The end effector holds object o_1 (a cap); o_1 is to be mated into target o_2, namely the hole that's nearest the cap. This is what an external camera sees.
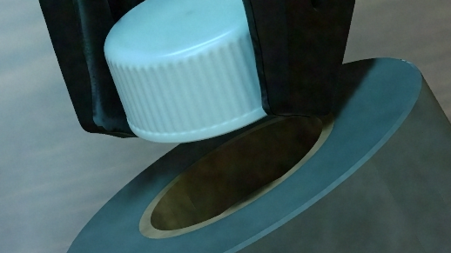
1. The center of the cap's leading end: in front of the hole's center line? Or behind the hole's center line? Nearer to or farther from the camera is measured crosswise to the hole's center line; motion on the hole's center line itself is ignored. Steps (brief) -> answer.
Leading end at (219, 95), hole at (236, 172)
Gap along the axis ≈ 10.8 mm
Pushed straight in, it lands at (253, 150)
Its miss has a component of 9.2 px away from the viewer
Scale that way ≈ 1.78 px/mm
Offset = 9.2 / 1.78 = 5.2 mm
=> behind
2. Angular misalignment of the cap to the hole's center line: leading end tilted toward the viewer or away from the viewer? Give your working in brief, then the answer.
Leading end at (219, 95)
10 mm back along its center line: (200, 40)
If it were straight, that would be at (188, 43)
The difference has a component of 2.3 px toward the viewer
At about 1.47 px/mm, that's 2.3 / 1.47 = 1.6 mm
Its rear end leans asin(1.6 / 10) = 9° that way, so its leading end points away from the viewer
=> away
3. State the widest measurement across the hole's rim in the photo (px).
199
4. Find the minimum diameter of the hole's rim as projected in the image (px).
57
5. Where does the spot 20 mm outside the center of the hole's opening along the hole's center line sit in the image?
(172, 68)
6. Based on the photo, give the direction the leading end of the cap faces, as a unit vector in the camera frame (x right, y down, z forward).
[0.31, 0.86, 0.40]
